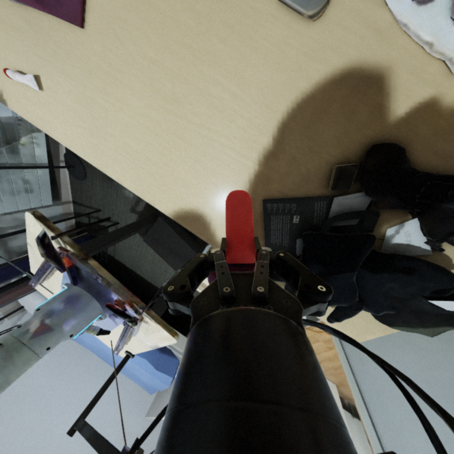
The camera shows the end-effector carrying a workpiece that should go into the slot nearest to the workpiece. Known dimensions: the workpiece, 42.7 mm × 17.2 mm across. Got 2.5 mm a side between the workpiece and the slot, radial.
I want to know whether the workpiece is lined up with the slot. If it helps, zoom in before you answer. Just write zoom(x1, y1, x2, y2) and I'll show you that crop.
zoom(140, 150, 280, 290)
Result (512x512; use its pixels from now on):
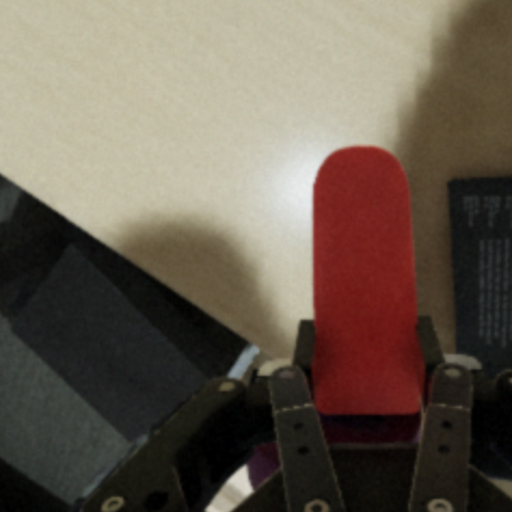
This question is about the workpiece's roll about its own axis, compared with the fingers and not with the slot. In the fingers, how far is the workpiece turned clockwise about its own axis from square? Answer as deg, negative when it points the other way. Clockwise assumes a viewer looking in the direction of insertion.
1
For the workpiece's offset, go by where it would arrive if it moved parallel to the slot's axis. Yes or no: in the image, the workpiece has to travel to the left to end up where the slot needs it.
Yes
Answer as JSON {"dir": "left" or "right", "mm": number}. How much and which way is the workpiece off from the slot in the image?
{"dir": "right", "mm": 16}
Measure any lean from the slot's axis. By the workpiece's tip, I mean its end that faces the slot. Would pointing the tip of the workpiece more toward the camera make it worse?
Yes
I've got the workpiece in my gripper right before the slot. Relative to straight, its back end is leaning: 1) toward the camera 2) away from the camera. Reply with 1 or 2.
2
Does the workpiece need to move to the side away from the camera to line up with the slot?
Yes
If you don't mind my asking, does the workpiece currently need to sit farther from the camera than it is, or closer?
farther
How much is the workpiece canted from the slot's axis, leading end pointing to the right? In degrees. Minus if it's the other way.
1
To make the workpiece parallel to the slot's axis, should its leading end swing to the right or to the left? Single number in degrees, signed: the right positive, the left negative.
-1
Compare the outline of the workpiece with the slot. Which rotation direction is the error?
Counterclockwise
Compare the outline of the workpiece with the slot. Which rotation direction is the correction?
Clockwise
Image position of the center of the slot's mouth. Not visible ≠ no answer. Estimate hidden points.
(330, 403)
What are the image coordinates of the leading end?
(367, 403)
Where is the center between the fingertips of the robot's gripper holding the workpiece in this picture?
(365, 336)
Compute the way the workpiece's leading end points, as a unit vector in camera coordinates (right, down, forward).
[0.06, 0.94, 0.32]
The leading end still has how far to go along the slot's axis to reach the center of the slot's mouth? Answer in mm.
3 mm
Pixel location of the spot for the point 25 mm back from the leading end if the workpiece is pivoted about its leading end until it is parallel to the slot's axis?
(367, 353)
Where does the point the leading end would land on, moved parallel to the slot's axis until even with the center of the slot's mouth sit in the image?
(367, 409)
